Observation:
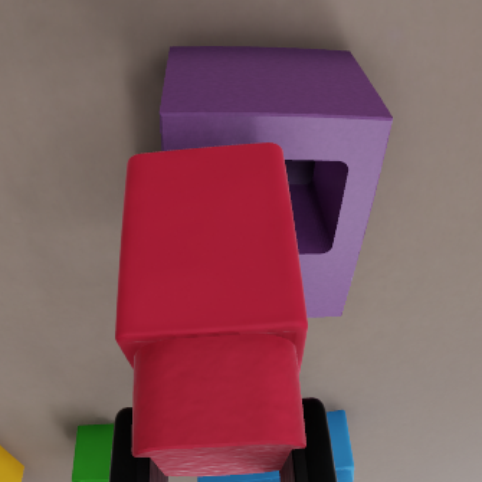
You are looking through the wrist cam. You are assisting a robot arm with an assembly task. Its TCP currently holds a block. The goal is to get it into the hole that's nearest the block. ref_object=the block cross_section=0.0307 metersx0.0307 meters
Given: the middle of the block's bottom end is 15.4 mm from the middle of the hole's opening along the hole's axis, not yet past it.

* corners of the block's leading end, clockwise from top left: (124, 153), (283, 139), (280, 235), (152, 245)
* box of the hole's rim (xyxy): [220, 159, 350, 254]
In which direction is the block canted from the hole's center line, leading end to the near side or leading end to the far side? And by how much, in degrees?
near side, 12°
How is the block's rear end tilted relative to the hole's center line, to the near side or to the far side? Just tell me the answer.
far side
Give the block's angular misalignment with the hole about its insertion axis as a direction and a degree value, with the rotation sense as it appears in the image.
anticlockwise 6 deg
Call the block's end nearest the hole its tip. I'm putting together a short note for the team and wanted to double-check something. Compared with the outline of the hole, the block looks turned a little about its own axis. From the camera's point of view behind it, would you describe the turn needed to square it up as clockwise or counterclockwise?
Clockwise
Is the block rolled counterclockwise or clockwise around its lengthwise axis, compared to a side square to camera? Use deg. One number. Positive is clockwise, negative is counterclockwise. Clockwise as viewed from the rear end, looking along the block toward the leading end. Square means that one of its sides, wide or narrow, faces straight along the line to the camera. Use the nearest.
-4
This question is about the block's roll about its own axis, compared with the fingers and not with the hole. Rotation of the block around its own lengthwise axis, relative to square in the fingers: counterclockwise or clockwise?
counterclockwise
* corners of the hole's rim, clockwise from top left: (222, 159), (350, 161), (330, 253), (220, 254)
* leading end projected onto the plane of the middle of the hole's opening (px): (209, 158)
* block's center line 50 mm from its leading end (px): (220, 432)
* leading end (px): (210, 198)
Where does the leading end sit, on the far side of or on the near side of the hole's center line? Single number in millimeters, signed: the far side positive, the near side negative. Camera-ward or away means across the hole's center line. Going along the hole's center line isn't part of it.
-18
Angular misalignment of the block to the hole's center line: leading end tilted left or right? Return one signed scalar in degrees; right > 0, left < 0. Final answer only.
+1
